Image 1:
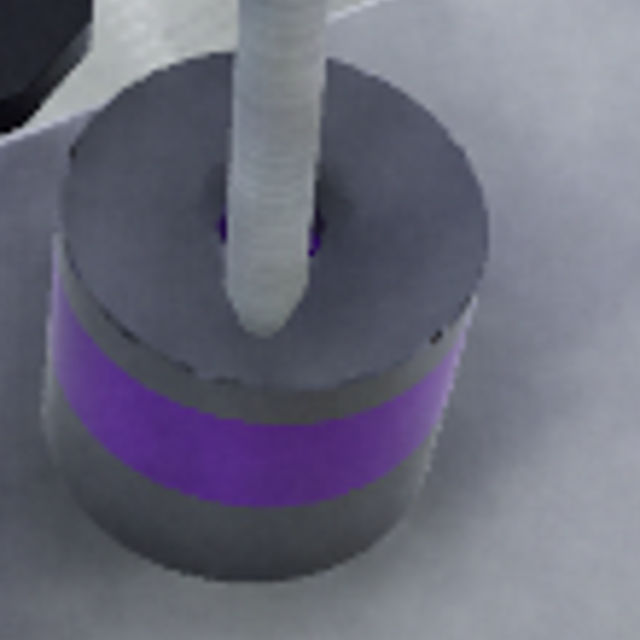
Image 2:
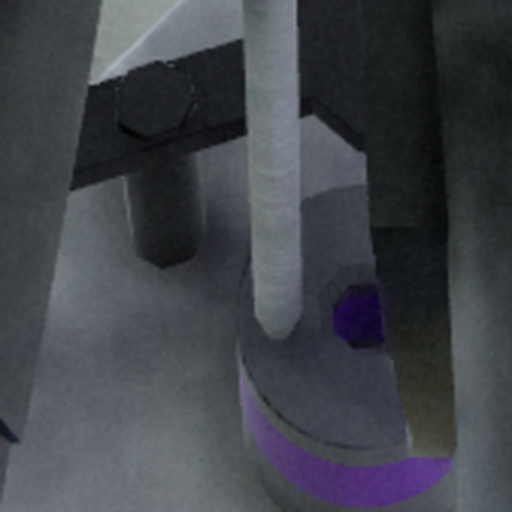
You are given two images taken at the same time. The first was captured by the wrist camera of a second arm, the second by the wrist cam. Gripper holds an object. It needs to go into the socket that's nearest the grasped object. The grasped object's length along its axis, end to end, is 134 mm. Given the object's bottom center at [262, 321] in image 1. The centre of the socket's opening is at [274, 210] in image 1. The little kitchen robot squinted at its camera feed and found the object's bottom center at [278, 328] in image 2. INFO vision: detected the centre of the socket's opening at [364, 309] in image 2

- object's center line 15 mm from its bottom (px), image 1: [273, 166]
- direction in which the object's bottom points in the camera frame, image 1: [0.04, 0.58, 0.81]
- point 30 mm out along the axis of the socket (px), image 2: [365, 162]
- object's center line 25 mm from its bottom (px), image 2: [274, 191]
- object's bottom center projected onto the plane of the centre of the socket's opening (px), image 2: [279, 332]
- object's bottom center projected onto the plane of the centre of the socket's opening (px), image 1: [260, 329]
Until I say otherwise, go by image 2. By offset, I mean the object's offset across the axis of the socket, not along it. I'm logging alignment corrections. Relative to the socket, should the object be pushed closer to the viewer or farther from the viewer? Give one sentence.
It should be pushed farther from the viewer.
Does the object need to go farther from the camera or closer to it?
Farther from the camera, by 2.0 mm.
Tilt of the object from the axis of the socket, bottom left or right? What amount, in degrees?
0 degrees
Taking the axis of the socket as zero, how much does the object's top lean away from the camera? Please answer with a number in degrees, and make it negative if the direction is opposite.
4
